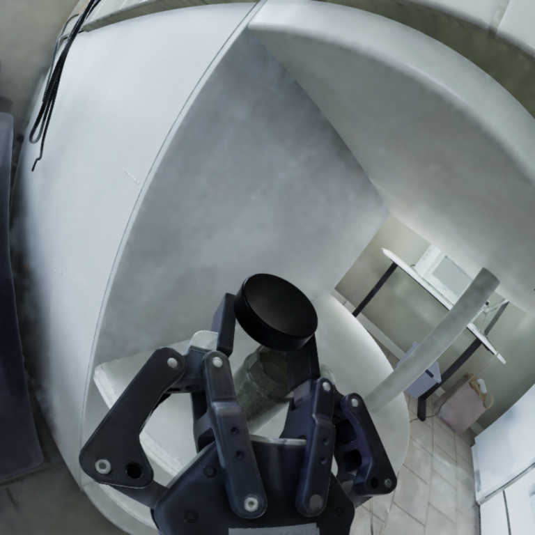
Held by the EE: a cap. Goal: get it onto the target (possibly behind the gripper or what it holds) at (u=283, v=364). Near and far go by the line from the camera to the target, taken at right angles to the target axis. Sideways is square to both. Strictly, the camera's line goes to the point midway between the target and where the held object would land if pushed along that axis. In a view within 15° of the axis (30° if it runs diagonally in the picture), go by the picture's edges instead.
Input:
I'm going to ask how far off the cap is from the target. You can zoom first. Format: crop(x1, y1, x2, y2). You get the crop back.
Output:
crop(100, 210, 370, 480)
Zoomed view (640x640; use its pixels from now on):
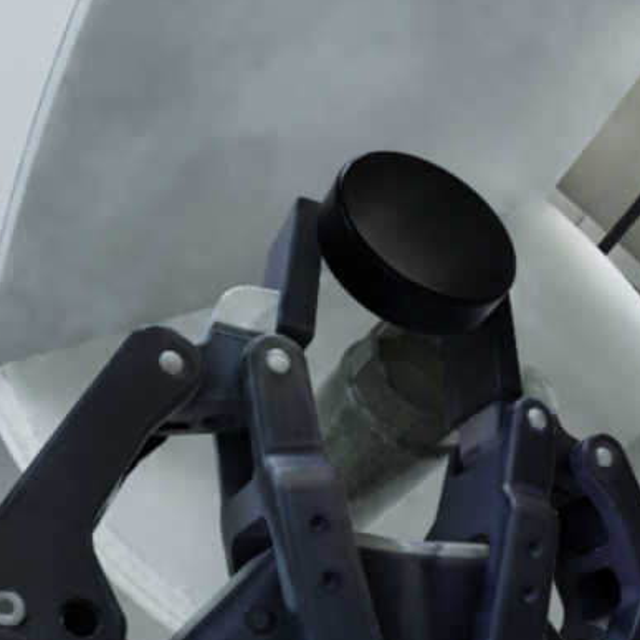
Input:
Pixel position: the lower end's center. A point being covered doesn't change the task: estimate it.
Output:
[407, 254]
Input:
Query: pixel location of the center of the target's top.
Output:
[433, 367]
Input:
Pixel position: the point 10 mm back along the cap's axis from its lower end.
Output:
[428, 225]
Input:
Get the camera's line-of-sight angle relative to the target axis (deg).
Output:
56 degrees
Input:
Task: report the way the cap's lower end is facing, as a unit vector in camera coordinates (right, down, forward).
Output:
[-0.46, 0.74, 0.49]
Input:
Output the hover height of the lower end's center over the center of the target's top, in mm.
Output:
31 mm
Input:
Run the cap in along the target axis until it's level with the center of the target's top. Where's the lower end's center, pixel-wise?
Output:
[341, 339]
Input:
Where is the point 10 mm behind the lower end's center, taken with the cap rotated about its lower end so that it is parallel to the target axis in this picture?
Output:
[431, 222]
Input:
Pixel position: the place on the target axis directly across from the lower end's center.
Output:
[501, 290]
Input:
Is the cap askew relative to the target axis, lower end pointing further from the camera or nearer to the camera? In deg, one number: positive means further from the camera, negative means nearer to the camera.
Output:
10
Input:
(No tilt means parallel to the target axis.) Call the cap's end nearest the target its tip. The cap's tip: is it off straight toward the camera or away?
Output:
Away, by 10°.
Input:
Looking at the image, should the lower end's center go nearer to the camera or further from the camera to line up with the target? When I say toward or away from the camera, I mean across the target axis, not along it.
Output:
Further
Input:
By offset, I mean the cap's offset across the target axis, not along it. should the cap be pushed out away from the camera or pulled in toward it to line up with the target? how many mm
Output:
pushed out away from the camera, 16 mm
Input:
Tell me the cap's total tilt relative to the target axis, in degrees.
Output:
10 degrees
